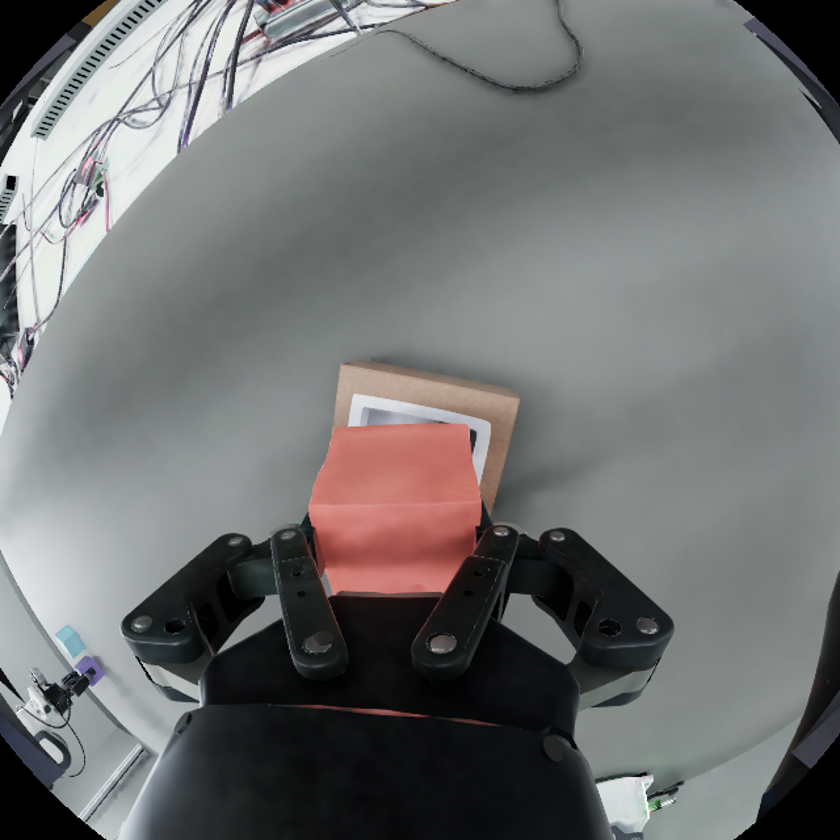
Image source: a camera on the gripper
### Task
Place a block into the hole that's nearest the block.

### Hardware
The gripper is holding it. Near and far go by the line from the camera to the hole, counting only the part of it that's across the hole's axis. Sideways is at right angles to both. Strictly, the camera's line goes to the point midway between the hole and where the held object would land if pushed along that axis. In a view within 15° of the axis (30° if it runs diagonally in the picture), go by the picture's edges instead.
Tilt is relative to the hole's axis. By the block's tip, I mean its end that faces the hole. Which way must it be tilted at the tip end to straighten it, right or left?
right
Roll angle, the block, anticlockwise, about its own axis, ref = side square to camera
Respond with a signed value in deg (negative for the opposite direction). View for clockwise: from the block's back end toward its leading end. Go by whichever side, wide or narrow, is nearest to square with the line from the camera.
4
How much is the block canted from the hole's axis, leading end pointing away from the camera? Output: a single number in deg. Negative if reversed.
-7
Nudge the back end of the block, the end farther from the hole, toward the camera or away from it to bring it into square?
Toward the camera
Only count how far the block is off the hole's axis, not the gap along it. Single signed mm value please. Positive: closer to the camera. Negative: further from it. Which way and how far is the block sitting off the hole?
3.6
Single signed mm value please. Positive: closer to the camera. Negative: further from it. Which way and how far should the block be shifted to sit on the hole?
-3.6
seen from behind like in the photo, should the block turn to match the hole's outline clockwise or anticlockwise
clockwise
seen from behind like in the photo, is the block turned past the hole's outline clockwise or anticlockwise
anticlockwise
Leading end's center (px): x=404, y=477
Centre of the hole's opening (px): x=410, y=469
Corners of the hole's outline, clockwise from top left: x=361, y=404, x=480, y=429, x=456, y=529, x=349, y=503
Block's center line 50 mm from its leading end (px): x=403, y=548
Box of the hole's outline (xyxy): [349, 404, 480, 529]
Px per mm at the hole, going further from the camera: 1.6
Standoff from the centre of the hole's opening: 0.0205 m
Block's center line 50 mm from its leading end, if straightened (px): x=377, y=524
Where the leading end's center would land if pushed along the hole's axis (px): x=412, y=463
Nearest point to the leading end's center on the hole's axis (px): x=403, y=483
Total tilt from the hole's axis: 17 degrees
